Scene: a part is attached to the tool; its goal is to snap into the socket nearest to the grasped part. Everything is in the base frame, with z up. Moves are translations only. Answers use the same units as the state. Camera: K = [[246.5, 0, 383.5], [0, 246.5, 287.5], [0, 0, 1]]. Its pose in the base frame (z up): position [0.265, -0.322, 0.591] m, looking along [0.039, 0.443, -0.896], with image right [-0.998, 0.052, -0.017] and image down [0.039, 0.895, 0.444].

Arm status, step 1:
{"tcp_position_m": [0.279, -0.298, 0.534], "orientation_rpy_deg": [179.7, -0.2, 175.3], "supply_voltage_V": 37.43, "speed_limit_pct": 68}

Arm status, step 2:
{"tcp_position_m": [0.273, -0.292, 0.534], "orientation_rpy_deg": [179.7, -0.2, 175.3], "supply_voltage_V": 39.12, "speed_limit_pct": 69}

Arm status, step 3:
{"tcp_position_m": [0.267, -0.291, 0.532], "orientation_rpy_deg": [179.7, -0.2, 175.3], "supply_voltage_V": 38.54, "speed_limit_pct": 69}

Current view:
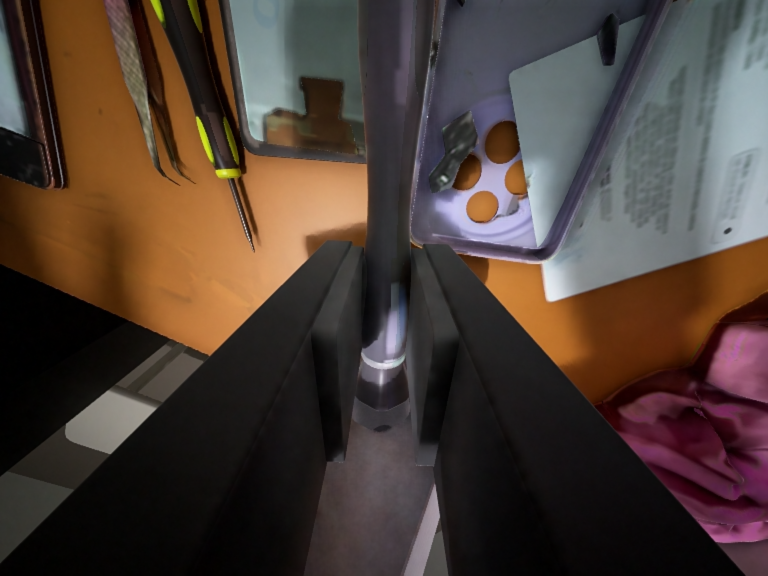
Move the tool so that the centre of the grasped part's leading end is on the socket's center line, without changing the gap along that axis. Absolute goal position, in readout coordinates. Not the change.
[0.268, -0.291, 0.534]
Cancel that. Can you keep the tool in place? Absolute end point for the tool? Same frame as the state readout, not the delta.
[0.267, -0.291, 0.532]
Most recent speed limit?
69%
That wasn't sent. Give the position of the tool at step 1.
[0.279, -0.298, 0.534]
